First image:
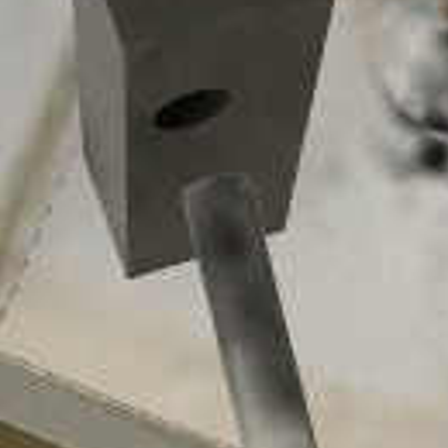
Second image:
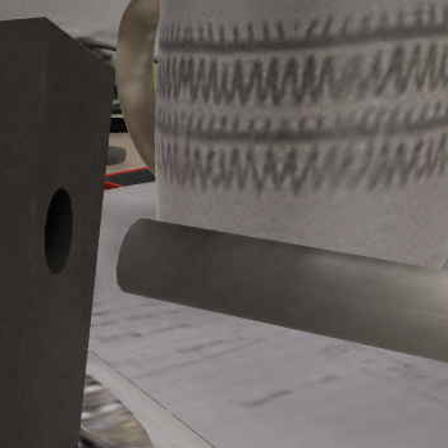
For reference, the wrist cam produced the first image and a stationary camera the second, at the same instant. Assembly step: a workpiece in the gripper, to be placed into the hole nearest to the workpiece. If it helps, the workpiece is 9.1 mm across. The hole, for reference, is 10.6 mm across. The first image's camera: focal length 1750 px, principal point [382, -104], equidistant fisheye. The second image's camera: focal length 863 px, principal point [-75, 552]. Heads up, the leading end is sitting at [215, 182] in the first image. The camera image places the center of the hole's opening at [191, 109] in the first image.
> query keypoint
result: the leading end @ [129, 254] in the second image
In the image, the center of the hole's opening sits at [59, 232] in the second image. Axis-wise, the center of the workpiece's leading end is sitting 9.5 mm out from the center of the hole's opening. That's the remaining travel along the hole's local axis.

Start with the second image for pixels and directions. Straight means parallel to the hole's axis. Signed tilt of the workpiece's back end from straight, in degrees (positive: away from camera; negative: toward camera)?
-6°

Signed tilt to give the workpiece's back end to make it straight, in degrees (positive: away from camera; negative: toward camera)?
+6°

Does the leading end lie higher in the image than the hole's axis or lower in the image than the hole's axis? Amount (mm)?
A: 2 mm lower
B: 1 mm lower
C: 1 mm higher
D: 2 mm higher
A

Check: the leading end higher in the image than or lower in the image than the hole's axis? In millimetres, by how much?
2 mm lower

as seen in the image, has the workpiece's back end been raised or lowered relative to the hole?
it's been lowered.

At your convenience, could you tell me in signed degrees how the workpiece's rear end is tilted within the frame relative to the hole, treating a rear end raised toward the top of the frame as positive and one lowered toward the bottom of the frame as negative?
-8°
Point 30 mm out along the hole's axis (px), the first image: [272, 320]
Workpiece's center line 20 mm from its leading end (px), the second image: [291, 286]
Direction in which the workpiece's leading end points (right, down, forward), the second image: [-0.82, -0.34, 0.46]
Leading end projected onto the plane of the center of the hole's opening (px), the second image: [57, 252]
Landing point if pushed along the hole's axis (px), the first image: [190, 117]
